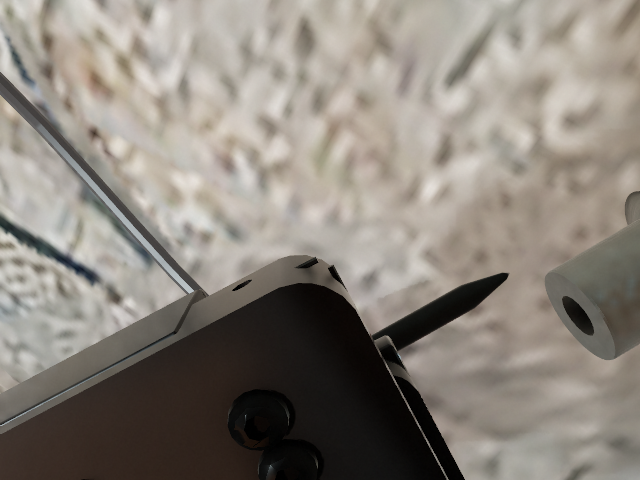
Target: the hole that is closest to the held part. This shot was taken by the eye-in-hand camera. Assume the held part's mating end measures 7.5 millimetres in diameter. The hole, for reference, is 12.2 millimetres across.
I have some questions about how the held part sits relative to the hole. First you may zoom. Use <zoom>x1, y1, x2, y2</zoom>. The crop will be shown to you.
<zoom>370, 120, 640, 390</zoom>
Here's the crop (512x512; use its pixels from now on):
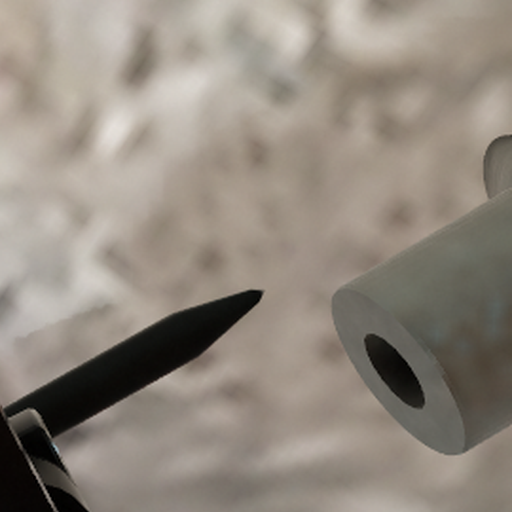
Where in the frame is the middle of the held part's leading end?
[265, 289]
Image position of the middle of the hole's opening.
[393, 371]
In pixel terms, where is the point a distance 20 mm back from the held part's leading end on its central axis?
[149, 354]
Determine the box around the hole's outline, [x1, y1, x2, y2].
[364, 333, 424, 408]
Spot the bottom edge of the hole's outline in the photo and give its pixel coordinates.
[420, 409]
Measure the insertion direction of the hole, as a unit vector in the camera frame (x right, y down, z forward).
[0.87, -0.50, 0.03]
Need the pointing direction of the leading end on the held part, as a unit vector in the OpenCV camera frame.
[0.87, -0.48, 0.03]
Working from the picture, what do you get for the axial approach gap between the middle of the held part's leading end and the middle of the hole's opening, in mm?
7.9
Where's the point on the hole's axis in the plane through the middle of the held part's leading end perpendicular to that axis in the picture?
[346, 398]
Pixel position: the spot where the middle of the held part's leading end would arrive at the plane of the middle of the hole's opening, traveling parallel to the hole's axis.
[311, 263]
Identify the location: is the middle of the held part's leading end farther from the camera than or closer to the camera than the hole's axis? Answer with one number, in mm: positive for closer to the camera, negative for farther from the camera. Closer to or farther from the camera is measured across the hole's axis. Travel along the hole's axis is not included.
-2.2
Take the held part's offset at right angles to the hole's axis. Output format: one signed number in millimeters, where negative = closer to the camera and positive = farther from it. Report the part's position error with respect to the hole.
2.2
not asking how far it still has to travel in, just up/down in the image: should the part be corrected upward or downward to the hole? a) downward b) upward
a
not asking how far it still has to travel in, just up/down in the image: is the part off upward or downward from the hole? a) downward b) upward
b
